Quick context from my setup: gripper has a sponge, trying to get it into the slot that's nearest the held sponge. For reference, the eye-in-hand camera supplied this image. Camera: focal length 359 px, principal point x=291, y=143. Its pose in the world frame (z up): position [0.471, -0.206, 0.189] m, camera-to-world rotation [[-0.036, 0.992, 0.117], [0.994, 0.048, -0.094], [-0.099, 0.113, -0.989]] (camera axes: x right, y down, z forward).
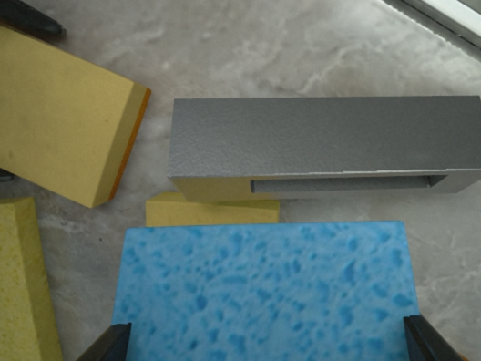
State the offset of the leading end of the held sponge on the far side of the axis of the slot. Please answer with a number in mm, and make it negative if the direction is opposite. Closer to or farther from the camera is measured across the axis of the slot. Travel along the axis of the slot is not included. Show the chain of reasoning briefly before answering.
Leading end at x=268, y=224, slot at x=346, y=184
Gap along the axis ≈ 21.4 mm
Pushed straight in, it lands at x=266, y=156
Its miss has a component of 32.5 px toward the camera
Scale that way ≈ 0.9 px/mm
Offset = 32.5 / 0.9 = 36.1 mm
=> -36.1
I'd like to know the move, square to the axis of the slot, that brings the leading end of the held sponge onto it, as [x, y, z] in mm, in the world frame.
[14.9, 27.7, -33.0]
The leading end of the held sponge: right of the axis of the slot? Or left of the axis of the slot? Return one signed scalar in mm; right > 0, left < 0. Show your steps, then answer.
Leading end at x=268, y=224, slot at x=346, y=184
Gap along the axis ≈ 21.4 mm
Pushed straight in, it lands at x=266, y=156
Its miss has a component of 76.8 px left
Scale that way ≈ 2.78 px/mm
Offset = 76.8 / 2.78 = 27.6 mm
=> -27.6
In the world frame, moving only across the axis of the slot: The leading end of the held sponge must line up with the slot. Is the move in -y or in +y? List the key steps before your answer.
Move right ≈ 27.6 mm, along [-0.11, 0.99, -0.06]
Move away from the camera ≈ 36.3 mm, along [0.50, 0.01, -0.87]
y: 27.6 × 0.99 + 36.3 × 0.01 = 27.7 mm
=> +y
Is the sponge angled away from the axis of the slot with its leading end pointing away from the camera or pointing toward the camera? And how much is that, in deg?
0 degrees
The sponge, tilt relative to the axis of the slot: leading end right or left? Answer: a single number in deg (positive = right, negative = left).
0
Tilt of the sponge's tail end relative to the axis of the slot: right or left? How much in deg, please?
0 degrees
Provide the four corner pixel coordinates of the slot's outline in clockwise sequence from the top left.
x=248, y=180, x=449, y=174, x=431, y=187, x=251, y=193
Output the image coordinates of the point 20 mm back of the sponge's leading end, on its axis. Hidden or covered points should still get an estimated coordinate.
x=269, y=299
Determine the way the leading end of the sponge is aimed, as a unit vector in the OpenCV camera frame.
[-0.04, -0.91, 0.40]
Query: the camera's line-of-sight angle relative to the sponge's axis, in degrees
79
